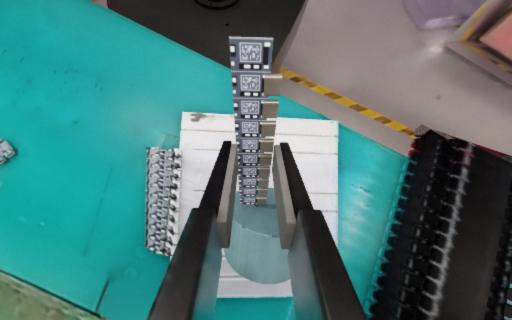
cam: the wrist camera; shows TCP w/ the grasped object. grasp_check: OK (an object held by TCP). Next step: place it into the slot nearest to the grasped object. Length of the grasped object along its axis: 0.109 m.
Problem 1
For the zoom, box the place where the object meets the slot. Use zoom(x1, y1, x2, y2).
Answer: zoom(180, 110, 300, 230)
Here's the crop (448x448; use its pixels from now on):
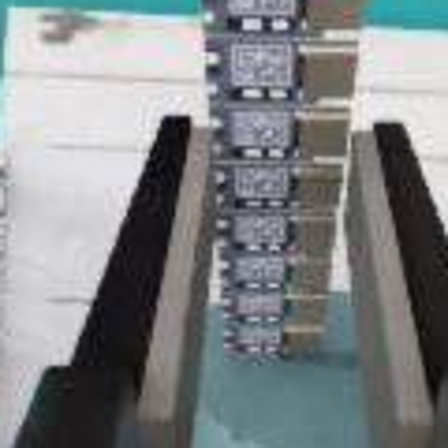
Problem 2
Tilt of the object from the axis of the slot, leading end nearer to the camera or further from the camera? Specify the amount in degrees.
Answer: further, 28°
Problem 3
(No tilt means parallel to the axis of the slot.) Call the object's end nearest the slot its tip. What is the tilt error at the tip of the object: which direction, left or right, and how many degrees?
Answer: Right, 2°
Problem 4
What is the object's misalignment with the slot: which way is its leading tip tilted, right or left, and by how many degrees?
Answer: Right, 2 degrees
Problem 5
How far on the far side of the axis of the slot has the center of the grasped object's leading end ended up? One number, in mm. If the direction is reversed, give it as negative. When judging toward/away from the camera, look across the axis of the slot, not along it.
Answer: -1.9
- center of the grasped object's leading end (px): (272, 351)
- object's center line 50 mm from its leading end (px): (272, 180)
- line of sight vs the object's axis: 30°
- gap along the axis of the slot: 1.1 mm
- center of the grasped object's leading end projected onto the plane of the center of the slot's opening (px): (271, 355)
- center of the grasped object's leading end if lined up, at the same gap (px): (335, 355)
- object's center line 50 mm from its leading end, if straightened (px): (300, 111)
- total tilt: 28°
